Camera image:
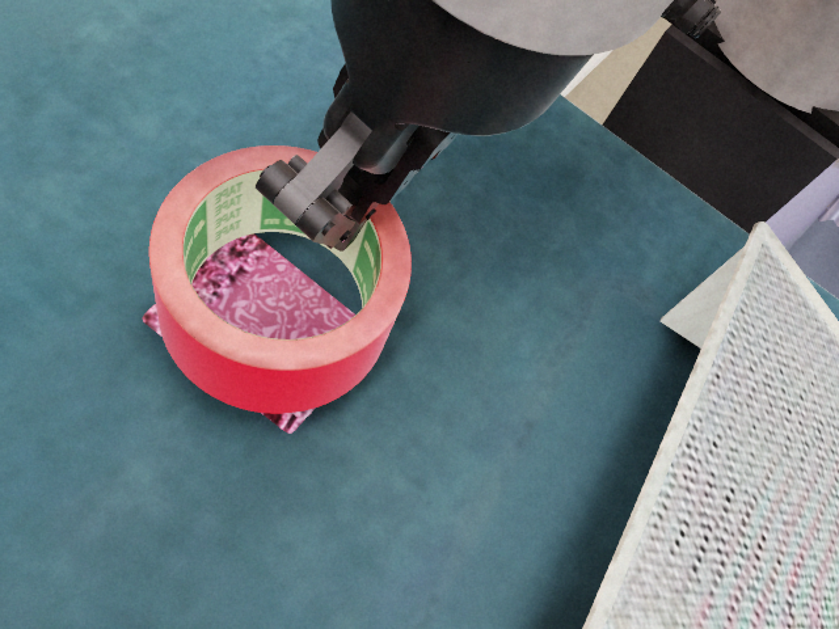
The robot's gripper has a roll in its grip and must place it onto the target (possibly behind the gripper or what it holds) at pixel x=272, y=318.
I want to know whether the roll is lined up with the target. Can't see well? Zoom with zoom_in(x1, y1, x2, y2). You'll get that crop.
zoom_in(20, 110, 440, 530)
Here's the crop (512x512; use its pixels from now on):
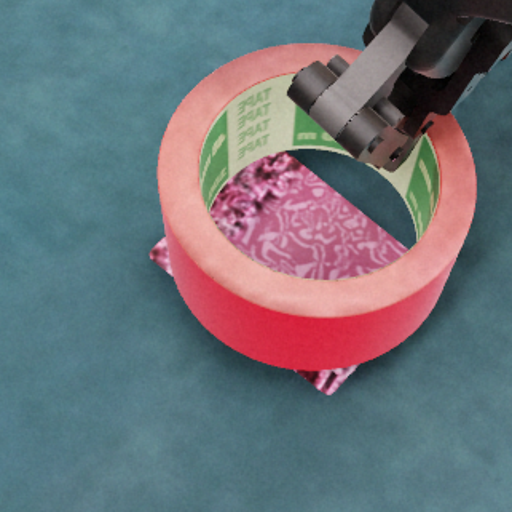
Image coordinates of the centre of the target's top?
(307, 254)
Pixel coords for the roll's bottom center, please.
(313, 238)
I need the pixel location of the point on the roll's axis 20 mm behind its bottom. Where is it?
(317, 212)
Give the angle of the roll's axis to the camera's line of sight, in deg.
27
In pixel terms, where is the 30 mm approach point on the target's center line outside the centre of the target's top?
(313, 218)
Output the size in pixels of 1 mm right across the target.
2.7
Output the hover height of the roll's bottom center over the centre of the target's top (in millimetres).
19.2
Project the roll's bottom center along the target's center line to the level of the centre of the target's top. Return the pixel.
(309, 261)
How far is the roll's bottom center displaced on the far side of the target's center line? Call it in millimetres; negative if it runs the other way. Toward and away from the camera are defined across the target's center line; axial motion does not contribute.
-2.5
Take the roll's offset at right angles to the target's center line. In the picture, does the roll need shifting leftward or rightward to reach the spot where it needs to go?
It needs shifting leftward.
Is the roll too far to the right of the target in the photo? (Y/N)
Y
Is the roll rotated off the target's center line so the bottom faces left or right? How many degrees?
1° right
